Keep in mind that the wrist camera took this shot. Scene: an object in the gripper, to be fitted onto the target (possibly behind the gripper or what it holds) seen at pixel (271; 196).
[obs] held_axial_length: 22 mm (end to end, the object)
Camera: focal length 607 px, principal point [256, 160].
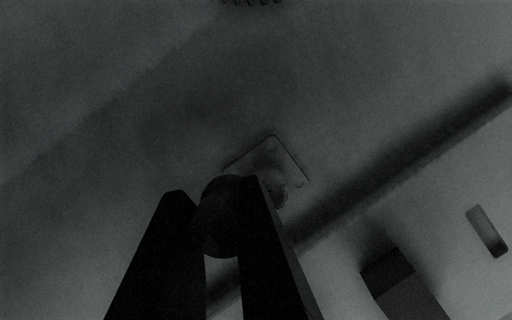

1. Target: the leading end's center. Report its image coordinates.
[232, 202]

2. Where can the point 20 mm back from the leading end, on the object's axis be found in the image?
[213, 243]

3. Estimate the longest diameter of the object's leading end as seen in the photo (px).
62 px

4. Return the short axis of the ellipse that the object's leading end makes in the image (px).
55 px

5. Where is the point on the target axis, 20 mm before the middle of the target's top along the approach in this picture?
[279, 224]

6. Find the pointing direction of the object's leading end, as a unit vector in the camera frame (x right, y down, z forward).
[0.17, -0.37, 0.92]

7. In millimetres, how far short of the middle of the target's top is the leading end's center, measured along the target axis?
2.4 mm

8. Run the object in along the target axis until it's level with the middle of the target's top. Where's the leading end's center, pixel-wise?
[232, 198]

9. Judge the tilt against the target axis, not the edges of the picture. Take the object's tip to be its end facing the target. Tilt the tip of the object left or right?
Left

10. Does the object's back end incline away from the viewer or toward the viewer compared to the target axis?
away

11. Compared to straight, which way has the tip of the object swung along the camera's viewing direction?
Toward the camera
